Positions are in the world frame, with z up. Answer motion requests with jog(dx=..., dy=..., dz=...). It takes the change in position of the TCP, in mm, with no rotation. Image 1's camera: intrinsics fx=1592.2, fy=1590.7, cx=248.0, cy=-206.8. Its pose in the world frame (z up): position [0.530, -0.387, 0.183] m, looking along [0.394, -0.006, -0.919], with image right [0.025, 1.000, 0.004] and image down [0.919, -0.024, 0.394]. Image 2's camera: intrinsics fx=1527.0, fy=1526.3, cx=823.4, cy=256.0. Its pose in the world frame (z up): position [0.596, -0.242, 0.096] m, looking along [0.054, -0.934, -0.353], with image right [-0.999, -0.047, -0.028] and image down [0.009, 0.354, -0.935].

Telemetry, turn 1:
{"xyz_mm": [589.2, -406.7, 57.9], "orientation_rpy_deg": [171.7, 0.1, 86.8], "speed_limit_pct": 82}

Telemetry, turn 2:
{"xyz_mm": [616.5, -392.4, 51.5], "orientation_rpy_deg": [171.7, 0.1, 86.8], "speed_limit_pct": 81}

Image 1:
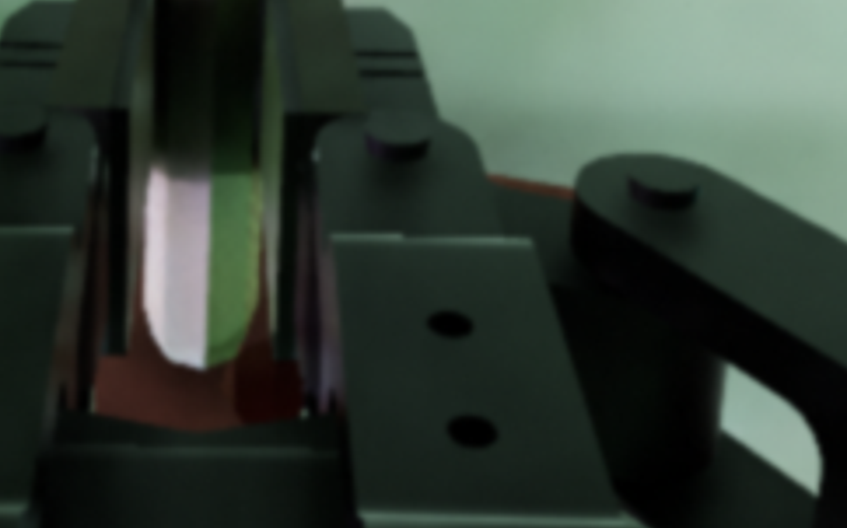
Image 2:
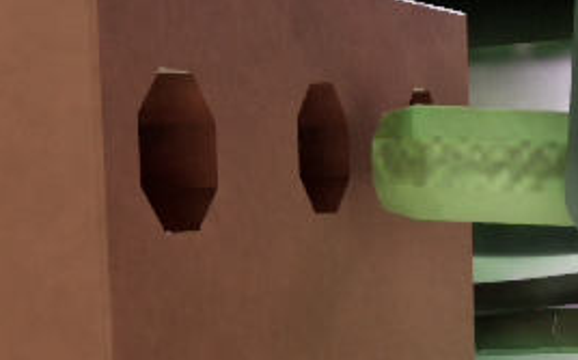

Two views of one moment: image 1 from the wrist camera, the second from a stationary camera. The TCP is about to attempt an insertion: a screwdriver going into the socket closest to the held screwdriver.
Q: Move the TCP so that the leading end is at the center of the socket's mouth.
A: jog(dx=3.2, dy=8.6, dz=4.2)

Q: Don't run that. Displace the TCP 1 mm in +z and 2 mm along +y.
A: jog(dx=0.0, dy=2.0, dz=1.0)
